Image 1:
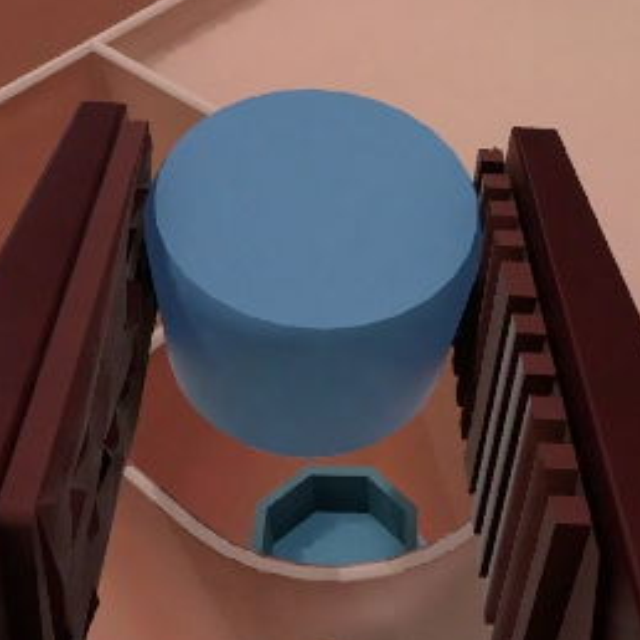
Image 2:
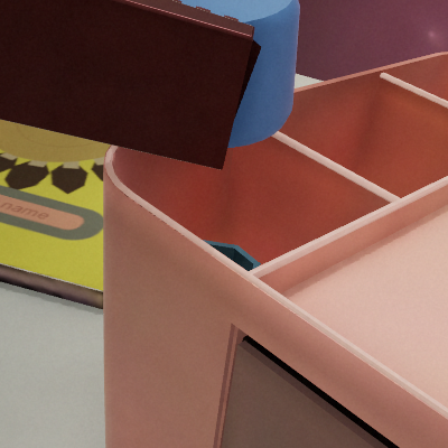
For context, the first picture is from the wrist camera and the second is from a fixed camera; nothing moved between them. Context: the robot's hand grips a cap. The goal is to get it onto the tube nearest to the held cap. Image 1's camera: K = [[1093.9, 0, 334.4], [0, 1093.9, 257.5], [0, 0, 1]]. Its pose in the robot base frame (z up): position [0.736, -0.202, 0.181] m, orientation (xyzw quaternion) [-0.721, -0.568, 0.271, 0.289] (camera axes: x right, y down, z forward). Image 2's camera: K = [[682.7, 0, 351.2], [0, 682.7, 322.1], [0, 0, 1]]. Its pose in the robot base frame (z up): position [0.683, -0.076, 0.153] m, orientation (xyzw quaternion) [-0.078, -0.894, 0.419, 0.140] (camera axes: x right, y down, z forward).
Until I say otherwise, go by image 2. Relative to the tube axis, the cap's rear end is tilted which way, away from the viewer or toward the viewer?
Toward
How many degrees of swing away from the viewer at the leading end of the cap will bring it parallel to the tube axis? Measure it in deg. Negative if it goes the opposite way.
-7
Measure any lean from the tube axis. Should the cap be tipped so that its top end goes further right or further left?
right
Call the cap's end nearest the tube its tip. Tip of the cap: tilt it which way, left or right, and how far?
7° to the left
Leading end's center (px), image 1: (305, 346)
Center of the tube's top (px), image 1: (334, 534)
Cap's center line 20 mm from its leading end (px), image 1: (316, 205)
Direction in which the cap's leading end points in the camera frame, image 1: [-0.06, 0.64, 0.77]
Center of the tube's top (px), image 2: (211, 266)
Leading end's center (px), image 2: (220, 111)
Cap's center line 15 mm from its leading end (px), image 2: (213, 27)
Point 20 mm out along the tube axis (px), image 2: (218, 180)
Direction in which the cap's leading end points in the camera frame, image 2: [-0.07, 0.69, 0.72]
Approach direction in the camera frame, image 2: [-0.19, 0.77, 0.61]
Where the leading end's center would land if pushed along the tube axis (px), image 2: (209, 264)
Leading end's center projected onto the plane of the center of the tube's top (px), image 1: (329, 538)
